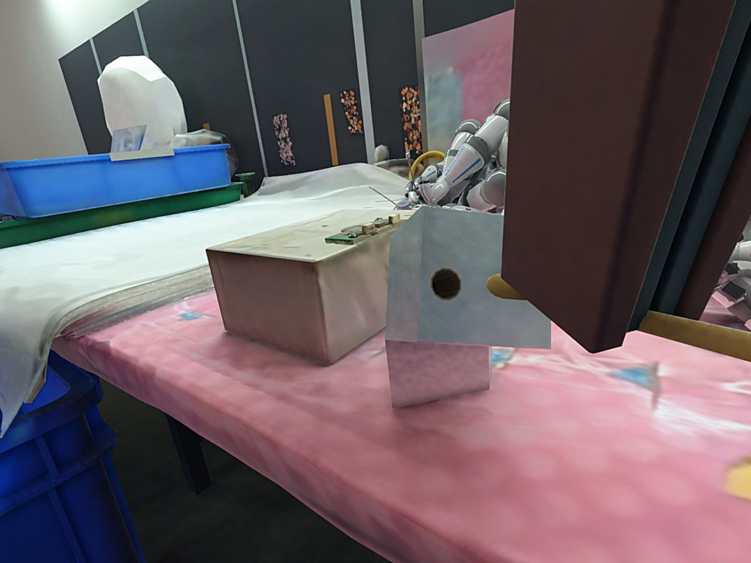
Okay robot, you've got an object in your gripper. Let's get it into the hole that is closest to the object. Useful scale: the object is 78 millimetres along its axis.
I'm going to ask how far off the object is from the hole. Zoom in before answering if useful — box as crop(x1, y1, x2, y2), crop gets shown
crop(380, 230, 530, 380)
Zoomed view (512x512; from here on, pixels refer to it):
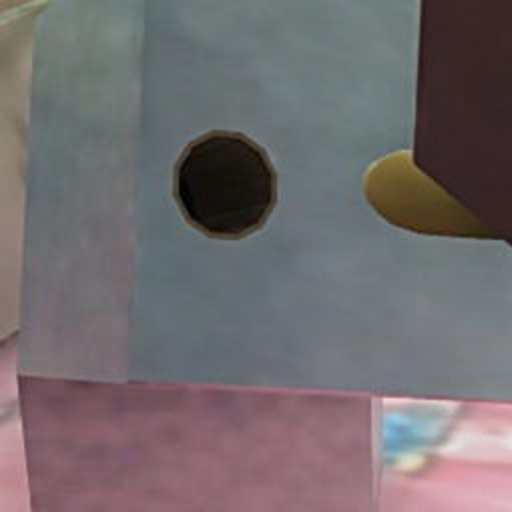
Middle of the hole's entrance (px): [225, 184]
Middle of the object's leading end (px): [379, 181]
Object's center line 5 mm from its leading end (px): [424, 192]
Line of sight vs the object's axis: 31°
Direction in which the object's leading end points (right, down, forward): [-0.25, -0.12, 0.96]
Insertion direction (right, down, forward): [-0.20, 0.12, 0.97]
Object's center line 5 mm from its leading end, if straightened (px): [420, 171]
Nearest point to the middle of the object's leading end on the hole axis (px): [428, 123]
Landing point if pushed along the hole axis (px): [188, 227]
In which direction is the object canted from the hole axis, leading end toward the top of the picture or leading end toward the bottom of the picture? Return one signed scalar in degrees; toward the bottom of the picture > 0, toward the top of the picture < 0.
-14
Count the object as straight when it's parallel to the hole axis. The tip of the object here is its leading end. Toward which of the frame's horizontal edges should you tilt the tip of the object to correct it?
Toward the bottom edge
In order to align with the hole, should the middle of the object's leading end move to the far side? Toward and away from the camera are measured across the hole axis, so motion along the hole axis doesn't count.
Yes
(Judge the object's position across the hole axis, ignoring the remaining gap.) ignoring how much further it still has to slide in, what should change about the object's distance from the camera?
make it farther
